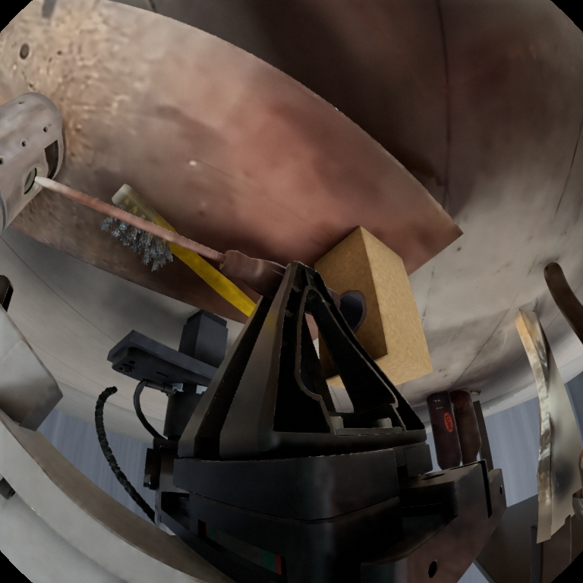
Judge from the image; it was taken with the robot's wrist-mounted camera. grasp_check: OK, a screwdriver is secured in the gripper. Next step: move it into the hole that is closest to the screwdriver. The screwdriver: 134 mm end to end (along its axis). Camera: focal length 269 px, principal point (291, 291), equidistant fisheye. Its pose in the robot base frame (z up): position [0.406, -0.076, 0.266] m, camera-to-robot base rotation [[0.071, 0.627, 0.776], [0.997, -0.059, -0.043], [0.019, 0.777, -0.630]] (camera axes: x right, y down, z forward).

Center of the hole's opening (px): (346, 314)
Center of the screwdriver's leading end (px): (332, 307)
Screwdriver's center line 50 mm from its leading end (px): (235, 265)
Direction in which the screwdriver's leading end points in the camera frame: [0.80, 0.34, 0.50]
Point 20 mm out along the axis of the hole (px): (313, 298)
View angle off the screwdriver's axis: 51°
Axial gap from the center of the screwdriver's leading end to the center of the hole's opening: 3.9 mm
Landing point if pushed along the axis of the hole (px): (338, 309)
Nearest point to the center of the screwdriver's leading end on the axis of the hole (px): (340, 311)
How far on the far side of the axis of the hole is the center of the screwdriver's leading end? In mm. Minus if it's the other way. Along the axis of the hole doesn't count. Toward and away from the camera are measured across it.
6.3
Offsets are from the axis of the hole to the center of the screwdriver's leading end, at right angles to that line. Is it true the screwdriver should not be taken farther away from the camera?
Yes
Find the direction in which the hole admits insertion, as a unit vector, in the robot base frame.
[0.66, 0.75, 0.00]
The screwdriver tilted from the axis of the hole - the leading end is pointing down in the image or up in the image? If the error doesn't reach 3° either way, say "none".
none
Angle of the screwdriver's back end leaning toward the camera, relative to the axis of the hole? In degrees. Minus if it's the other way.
1
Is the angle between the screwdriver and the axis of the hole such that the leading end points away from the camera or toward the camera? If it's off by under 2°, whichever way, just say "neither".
neither
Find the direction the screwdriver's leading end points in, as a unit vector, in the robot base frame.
[0.66, 0.75, -0.03]
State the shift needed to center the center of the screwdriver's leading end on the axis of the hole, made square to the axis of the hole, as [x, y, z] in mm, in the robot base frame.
[-3.1, 2.7, 4.8]
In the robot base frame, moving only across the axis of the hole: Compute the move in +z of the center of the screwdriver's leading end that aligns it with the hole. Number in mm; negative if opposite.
4.8
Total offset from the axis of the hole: 6.3 mm
